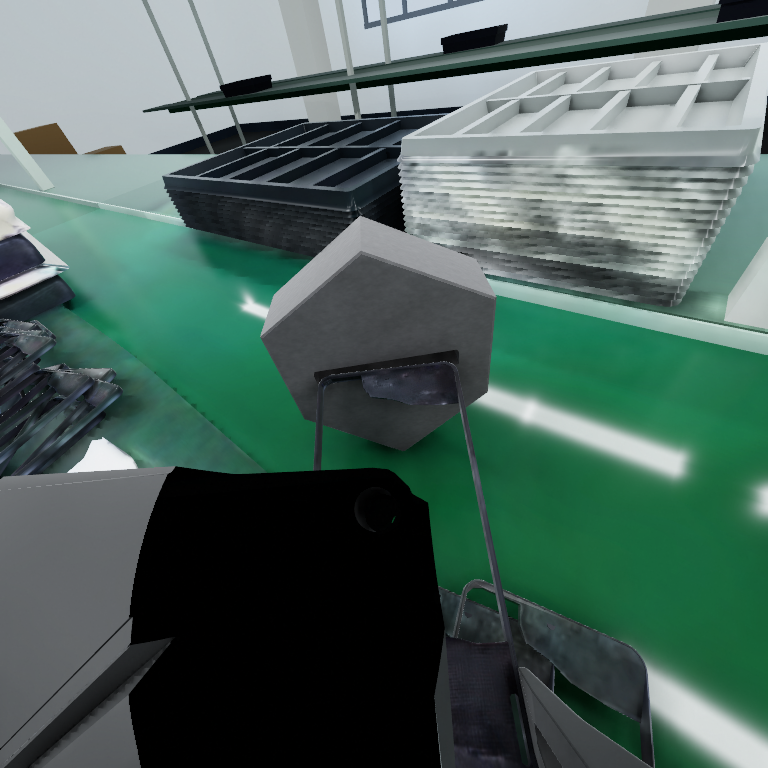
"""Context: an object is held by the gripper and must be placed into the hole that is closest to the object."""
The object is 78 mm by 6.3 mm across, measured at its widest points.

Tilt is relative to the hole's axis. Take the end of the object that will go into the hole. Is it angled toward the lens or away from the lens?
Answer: Toward the lens
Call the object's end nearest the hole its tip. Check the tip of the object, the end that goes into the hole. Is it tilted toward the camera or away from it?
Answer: Toward the camera
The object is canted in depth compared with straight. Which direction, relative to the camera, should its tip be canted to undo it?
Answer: Away from the camera
